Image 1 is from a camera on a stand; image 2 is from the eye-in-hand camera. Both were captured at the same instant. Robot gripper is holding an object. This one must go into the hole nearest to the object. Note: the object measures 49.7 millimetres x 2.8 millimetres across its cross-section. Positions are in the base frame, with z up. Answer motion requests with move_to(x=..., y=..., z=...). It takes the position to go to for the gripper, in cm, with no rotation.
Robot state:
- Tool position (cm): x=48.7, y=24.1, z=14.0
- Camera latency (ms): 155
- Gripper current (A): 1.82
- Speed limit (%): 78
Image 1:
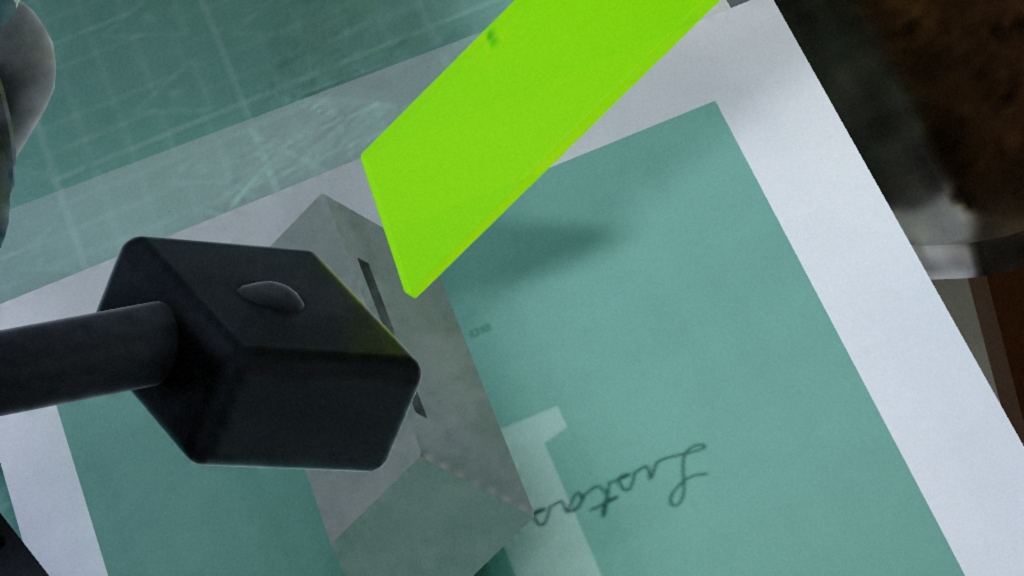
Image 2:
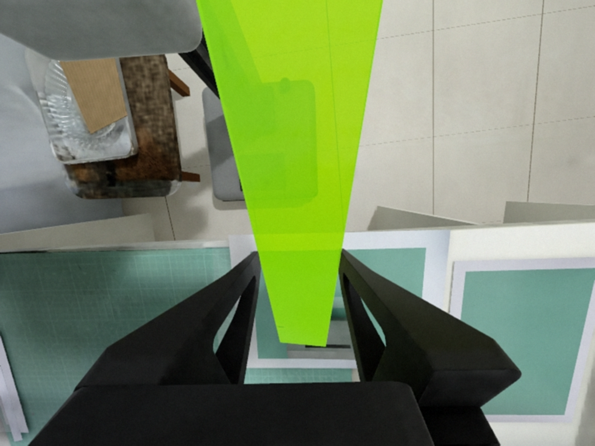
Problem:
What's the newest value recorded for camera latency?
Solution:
155 ms
